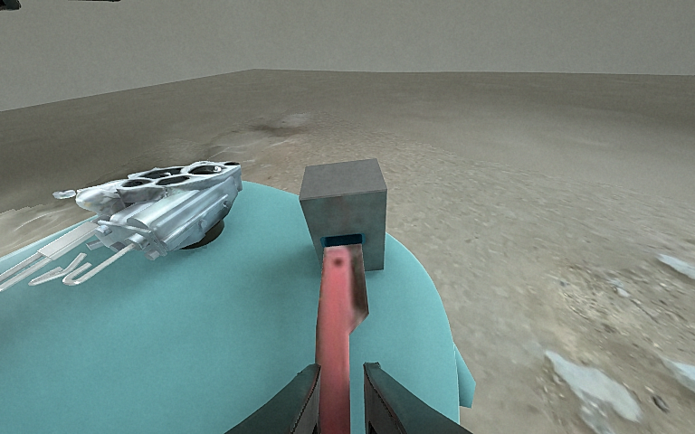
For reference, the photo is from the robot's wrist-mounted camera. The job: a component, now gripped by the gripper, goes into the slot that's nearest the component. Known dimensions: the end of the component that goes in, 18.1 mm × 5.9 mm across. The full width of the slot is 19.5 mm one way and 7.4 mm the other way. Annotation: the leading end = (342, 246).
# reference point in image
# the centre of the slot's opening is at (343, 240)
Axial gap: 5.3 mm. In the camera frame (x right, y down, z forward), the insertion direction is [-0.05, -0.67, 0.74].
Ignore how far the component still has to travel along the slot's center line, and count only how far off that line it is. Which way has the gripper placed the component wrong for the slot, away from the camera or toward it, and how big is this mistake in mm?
Toward the camera, 2 mm.
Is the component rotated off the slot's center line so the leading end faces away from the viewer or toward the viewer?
toward
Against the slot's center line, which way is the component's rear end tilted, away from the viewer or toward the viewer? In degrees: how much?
7° away
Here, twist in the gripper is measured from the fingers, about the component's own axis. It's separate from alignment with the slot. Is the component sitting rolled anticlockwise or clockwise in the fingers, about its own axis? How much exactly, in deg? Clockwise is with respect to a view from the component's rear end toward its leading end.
3° anticlockwise
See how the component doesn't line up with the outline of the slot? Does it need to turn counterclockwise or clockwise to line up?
counterclockwise
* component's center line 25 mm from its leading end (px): (344, 300)
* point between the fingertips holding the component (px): (342, 385)
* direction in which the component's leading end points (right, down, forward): [-0.04, -0.75, 0.66]
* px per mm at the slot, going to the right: 2.0
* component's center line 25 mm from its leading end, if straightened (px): (345, 297)
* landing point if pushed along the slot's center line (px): (342, 238)
